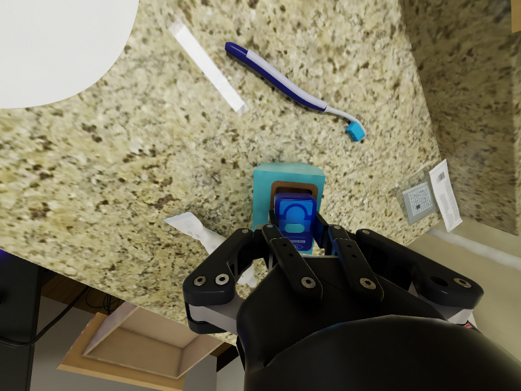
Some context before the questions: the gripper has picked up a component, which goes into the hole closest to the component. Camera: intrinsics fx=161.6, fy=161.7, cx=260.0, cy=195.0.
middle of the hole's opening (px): [291, 212]
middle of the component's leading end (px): [291, 218]
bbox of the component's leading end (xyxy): [272, 192, 312, 241]
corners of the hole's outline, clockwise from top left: [275, 185], [314, 189], [306, 237], [272, 232]
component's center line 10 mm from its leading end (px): [293, 222]
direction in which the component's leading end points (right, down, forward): [0.04, -0.29, 0.96]
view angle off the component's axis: 26°
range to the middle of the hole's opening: 18.0 cm

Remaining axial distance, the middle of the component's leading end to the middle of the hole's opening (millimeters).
Hard to tell at this size: roughly 0 to 17 mm. A closer look would help.
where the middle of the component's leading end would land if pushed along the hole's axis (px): [291, 215]

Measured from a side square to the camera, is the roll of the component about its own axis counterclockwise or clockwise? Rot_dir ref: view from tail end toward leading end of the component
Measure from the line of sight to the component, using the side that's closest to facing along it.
clockwise

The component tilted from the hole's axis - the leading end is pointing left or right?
left

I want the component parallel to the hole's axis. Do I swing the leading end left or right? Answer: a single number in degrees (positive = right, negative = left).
11

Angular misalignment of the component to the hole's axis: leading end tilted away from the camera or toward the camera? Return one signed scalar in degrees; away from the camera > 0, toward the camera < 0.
3

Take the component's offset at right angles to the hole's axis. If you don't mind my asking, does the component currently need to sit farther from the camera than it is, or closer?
closer

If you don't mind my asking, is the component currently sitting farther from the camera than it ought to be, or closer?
farther
